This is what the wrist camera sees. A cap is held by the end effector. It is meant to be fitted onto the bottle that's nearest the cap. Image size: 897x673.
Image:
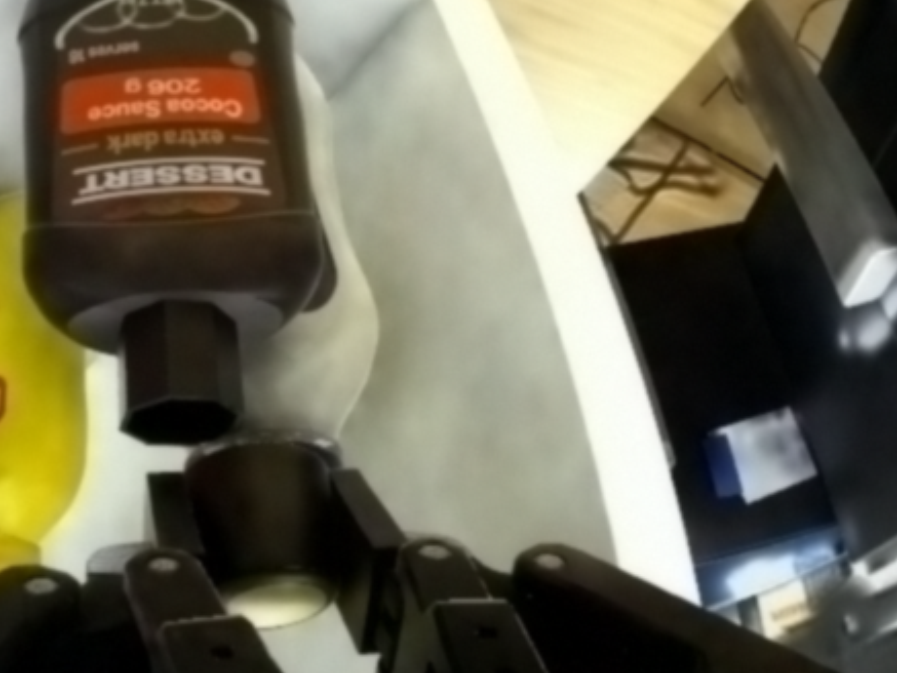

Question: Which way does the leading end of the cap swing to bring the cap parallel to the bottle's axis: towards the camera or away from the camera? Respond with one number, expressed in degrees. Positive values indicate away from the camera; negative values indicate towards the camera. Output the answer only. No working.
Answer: -12.8
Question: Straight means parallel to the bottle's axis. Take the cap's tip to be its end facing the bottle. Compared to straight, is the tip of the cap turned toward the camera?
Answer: No
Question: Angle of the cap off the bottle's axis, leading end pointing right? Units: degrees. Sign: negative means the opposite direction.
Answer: -1.9
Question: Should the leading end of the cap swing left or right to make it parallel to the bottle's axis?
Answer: Right
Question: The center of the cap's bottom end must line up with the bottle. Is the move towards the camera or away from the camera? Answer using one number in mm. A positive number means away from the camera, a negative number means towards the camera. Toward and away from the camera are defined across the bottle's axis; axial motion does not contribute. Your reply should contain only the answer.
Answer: -4
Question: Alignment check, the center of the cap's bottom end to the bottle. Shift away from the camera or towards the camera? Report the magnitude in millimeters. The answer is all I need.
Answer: Towards, 4 mm
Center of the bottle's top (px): (181, 422)
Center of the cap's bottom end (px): (251, 486)
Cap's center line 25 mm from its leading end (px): (265, 597)
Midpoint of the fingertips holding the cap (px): (249, 516)
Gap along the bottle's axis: 14 mm
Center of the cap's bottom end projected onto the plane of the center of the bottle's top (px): (246, 425)
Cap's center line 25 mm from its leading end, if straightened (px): (260, 607)
